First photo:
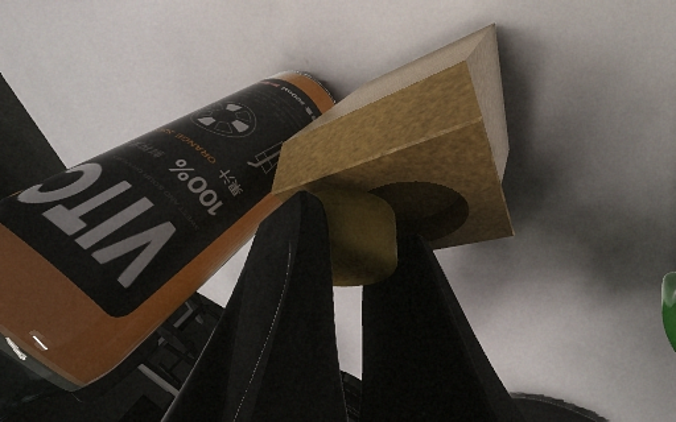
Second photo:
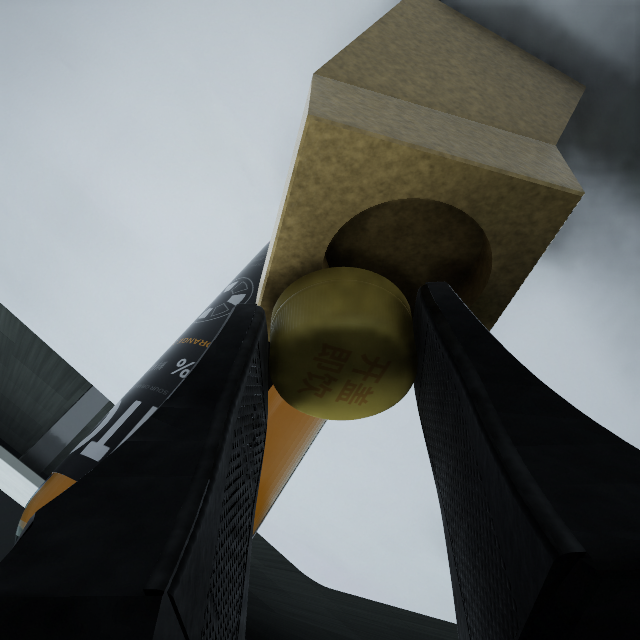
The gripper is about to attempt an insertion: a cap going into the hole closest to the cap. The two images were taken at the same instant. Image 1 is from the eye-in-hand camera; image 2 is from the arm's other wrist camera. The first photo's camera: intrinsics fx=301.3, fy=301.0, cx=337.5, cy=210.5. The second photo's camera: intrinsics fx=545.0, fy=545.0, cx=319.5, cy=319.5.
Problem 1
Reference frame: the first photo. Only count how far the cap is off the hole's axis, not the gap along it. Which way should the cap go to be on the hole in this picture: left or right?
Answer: right

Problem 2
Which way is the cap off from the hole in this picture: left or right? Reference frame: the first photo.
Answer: left

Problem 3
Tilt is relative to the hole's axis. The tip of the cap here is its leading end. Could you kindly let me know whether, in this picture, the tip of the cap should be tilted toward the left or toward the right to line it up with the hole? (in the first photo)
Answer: The tip should be tilted toward the right.
